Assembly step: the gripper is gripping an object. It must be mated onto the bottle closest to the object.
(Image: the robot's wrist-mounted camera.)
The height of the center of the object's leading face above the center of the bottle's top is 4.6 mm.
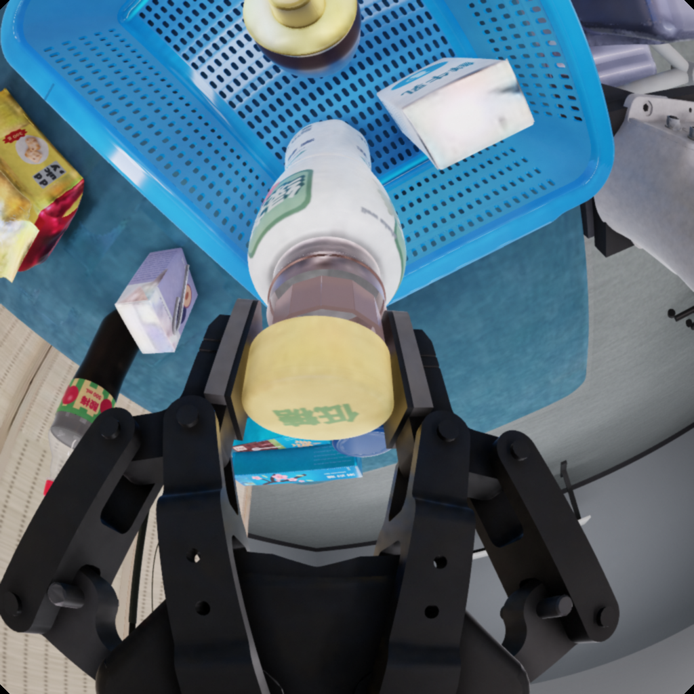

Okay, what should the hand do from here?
Swing the object's tail end 6 degrees nearer to the camera, pivoting on its leading end. Move the object 2.2 mm to the right. Then guide it straight on.
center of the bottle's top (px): [326, 349]
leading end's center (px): [319, 362]
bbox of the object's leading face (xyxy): [249, 314, 389, 395]
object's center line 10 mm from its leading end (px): [318, 392]
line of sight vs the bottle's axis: 48 degrees
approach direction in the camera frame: [-0.04, -0.74, 0.68]
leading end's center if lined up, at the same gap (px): [327, 361]
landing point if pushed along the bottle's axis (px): [319, 350]
